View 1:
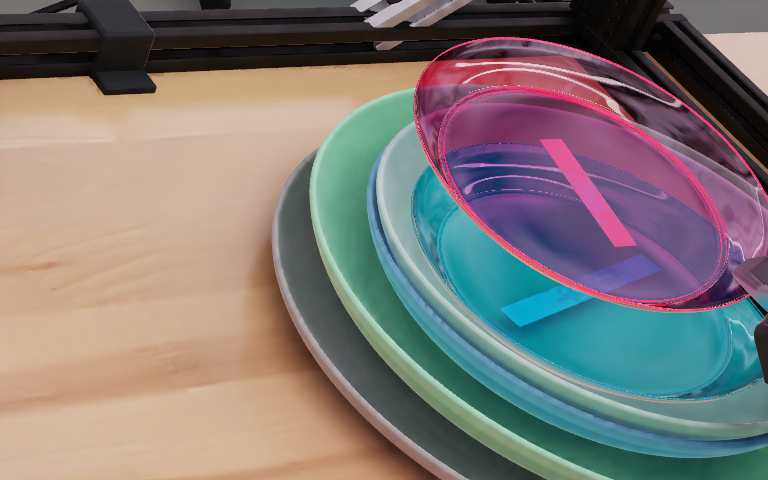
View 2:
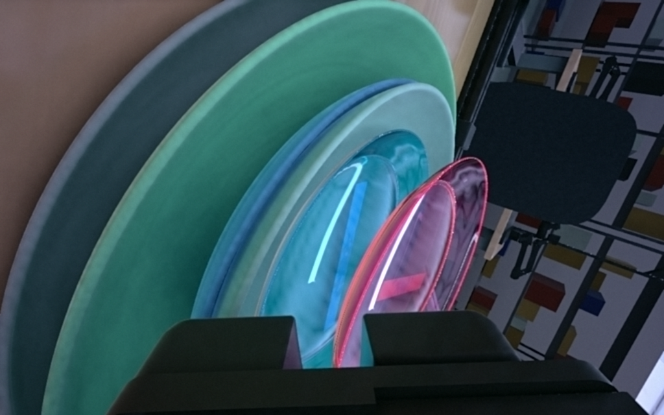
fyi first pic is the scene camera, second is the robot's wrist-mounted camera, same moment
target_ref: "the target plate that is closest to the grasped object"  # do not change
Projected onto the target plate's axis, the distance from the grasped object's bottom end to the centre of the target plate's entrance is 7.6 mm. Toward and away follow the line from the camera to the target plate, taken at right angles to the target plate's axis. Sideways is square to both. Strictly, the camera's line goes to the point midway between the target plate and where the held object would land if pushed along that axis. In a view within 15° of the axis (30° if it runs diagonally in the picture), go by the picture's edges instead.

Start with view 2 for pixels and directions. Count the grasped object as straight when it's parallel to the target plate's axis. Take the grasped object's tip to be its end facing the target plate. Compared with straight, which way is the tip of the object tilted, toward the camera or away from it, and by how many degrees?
Away from the camera, 5°
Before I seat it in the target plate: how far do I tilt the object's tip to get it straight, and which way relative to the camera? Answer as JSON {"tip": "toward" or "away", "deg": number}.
{"tip": "toward", "deg": 5}
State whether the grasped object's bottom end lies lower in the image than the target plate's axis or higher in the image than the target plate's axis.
Higher
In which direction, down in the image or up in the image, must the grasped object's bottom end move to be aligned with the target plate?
Down
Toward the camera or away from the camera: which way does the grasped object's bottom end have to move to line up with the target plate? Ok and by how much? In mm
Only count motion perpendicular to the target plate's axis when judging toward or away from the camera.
Toward, 27 mm
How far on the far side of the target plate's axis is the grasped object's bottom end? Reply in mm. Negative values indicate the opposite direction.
27
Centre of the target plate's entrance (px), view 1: (615, 253)
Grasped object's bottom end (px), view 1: (583, 192)
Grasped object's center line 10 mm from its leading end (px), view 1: (594, 174)
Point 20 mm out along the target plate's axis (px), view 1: (636, 213)
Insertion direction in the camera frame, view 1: [-0.34, 0.77, 0.54]
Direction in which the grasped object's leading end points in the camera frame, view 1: [-0.37, 0.71, 0.60]
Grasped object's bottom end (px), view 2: (403, 282)
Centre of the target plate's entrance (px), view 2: (372, 283)
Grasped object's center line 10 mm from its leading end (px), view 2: (419, 290)
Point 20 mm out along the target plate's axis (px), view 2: (407, 303)
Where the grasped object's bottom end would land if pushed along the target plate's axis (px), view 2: (392, 276)
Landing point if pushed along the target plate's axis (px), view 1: (576, 207)
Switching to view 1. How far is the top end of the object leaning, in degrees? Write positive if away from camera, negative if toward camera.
-4°
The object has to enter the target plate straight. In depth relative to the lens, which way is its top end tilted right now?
Toward the lens
